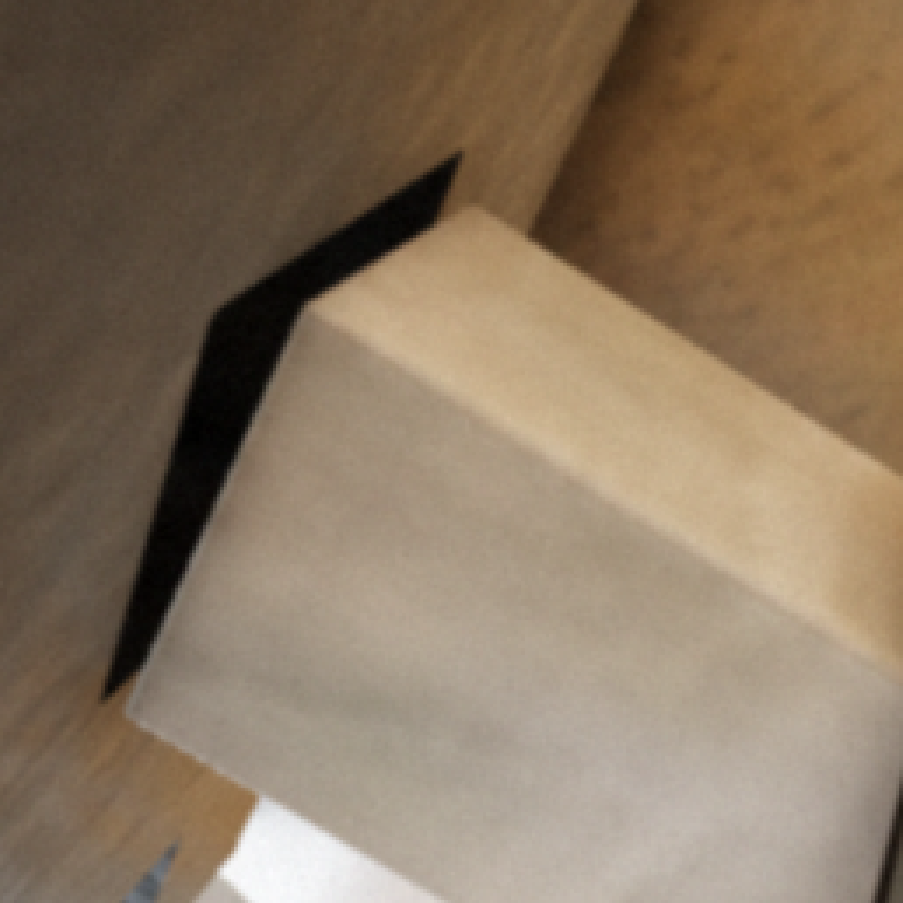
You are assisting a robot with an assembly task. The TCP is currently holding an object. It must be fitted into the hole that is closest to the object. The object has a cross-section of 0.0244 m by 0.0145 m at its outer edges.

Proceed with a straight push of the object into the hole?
No. Turn the object 9 degrees counterclockwise, as seen from its tail end. Then guide it straight in.
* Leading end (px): (300, 450)
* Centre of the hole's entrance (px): (281, 429)
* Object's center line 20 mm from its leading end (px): (665, 675)
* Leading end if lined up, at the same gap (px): (307, 446)
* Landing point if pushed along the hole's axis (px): (273, 432)
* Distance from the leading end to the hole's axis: 0.7 mm
